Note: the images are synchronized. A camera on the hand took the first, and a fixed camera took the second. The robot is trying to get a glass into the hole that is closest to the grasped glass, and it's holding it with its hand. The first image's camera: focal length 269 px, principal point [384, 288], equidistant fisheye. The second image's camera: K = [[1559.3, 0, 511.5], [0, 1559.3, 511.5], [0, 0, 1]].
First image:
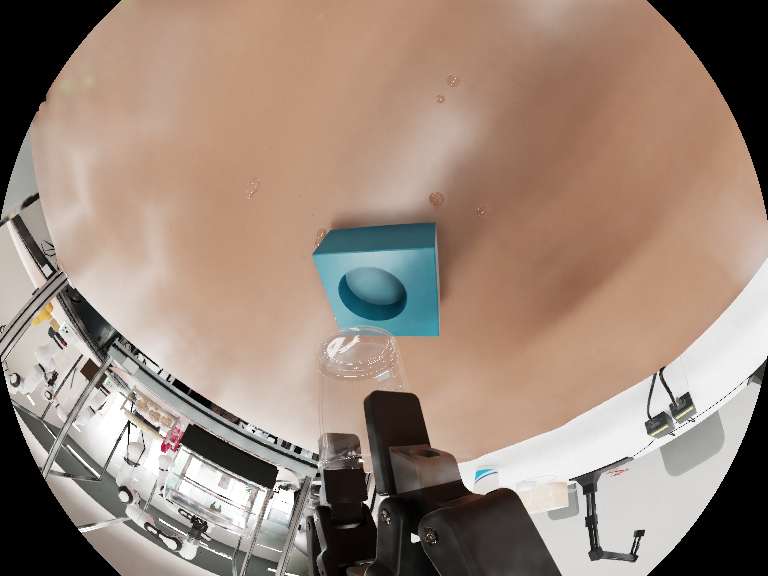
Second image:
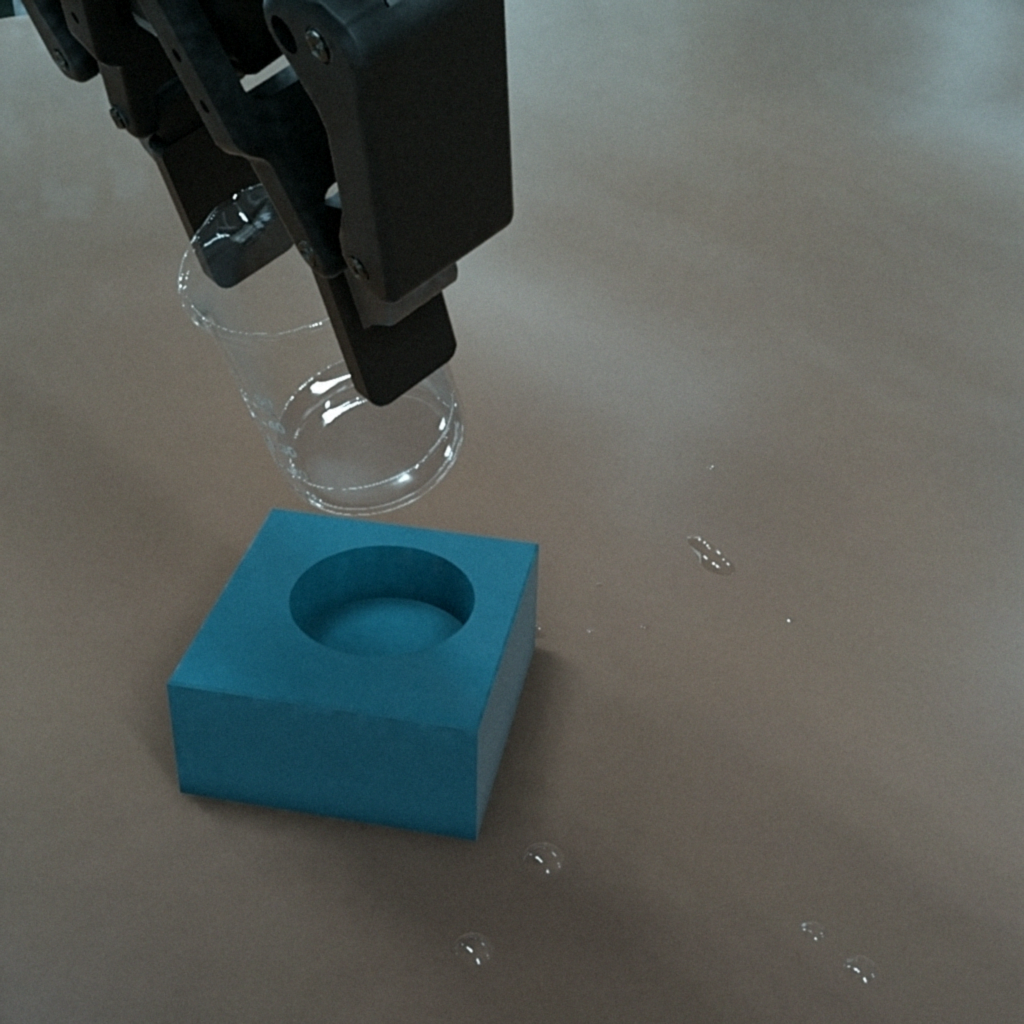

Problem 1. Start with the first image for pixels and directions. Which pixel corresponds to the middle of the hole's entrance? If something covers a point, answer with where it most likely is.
[372, 295]
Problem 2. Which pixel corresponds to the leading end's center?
[355, 346]
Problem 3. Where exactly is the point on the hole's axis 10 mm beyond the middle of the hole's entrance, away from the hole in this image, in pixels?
[368, 306]
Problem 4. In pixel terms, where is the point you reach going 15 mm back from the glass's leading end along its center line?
[359, 371]
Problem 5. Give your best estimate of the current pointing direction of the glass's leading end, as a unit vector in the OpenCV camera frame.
[-0.18, -0.71, 0.68]
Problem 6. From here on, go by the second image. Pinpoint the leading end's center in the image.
[378, 451]
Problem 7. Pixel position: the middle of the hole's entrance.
[382, 598]
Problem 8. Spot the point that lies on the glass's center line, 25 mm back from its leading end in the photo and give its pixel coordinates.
[346, 375]
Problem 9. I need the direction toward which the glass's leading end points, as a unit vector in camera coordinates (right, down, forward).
[0.21, 0.62, 0.75]
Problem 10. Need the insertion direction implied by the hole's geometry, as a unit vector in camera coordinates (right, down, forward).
[-0.02, 0.83, 0.55]
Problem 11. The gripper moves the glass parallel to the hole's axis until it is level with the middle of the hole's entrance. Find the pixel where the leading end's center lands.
[382, 598]
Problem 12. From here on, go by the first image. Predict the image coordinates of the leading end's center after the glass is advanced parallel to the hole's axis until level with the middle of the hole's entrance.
[372, 295]
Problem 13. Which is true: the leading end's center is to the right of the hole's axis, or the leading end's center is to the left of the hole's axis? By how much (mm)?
0.0 mm
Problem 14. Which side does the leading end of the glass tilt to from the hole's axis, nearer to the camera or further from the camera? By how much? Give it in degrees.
1 degree nearer
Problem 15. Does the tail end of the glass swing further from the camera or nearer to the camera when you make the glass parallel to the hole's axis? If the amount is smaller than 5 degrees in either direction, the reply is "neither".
neither
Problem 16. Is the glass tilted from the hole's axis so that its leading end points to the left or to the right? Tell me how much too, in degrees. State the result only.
22 degrees left
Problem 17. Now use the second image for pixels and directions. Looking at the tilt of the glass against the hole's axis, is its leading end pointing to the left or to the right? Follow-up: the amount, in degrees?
15 degrees right
